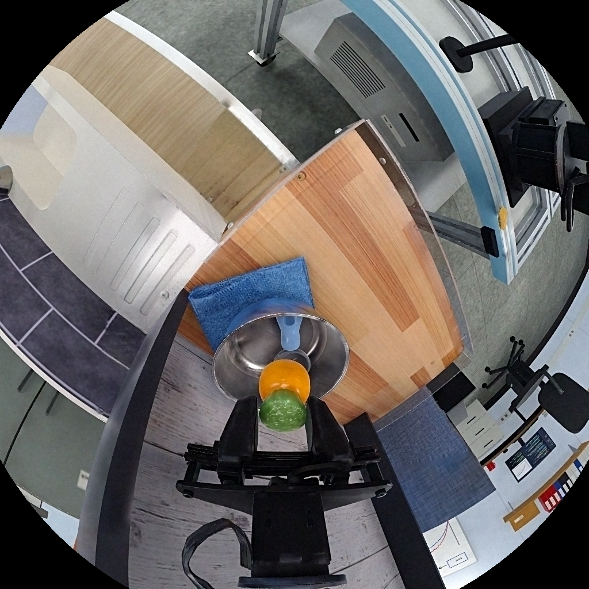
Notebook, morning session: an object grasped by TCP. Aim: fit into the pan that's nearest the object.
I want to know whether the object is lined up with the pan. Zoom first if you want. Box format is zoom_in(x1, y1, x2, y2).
zoom_in(140, 220, 380, 460)
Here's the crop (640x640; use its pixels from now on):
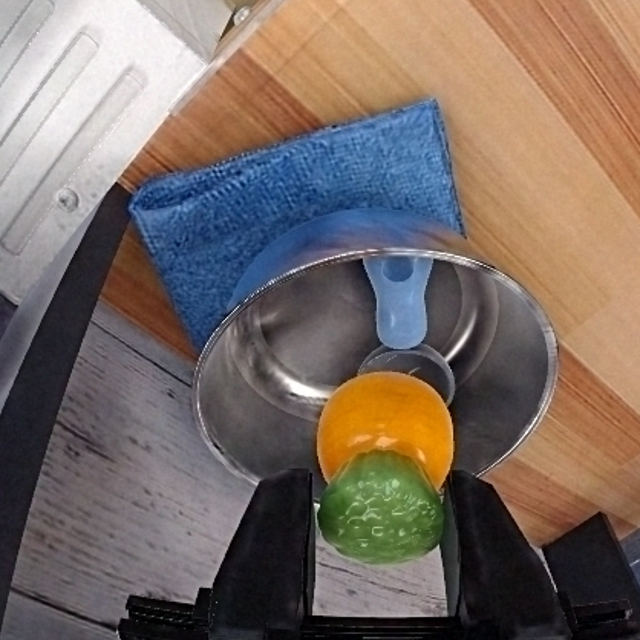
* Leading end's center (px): (386, 417)
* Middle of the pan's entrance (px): (383, 405)
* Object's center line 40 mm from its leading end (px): (384, 513)
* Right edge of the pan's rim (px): (553, 366)
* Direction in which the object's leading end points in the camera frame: [-0.02, -0.30, 0.95]
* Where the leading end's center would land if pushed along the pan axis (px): (383, 403)
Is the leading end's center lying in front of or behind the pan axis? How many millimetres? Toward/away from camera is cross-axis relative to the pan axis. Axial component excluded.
In front, 1.0 mm
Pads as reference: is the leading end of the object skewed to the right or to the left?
Right
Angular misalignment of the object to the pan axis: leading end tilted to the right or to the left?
Right
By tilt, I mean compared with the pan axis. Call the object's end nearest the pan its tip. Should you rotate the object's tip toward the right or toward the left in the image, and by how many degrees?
Toward the left, 8°
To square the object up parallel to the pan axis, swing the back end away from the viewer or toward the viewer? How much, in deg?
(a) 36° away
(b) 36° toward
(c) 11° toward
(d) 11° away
d
